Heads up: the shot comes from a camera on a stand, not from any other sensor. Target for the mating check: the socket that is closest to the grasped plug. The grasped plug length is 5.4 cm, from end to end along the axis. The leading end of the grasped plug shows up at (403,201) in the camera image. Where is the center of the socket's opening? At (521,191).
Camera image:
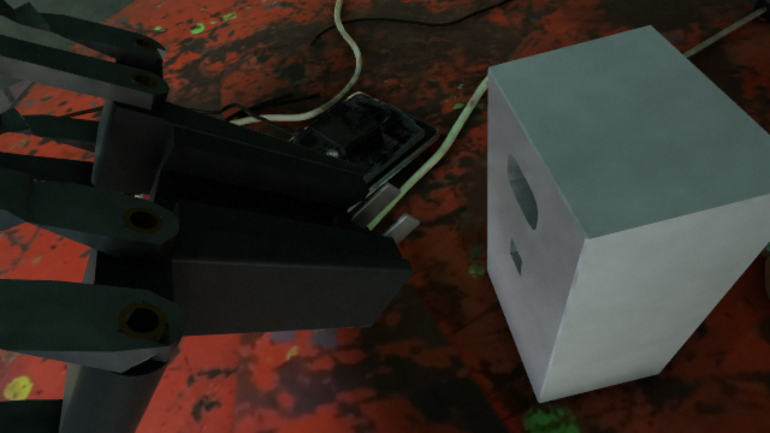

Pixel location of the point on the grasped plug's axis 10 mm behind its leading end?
(378,225)
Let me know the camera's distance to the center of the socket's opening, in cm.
13.7 cm
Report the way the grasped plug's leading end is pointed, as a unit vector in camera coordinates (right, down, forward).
[0.70, -0.66, -0.29]
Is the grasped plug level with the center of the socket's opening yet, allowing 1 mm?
no
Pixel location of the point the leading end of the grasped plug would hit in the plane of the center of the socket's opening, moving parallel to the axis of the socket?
(519,172)
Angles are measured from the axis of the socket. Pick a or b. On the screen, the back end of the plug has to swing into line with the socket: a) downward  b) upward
b
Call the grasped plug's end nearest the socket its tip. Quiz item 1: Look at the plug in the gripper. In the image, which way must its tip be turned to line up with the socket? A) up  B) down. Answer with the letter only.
B
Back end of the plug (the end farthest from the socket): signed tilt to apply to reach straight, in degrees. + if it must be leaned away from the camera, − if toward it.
-17.8°
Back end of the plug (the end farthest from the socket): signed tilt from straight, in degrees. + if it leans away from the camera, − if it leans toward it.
17.8°
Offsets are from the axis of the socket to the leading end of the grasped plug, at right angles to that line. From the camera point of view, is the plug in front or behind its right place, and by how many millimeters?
In front, 2.5 mm
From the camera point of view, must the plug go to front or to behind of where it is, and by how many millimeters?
To behind, 2.5 mm
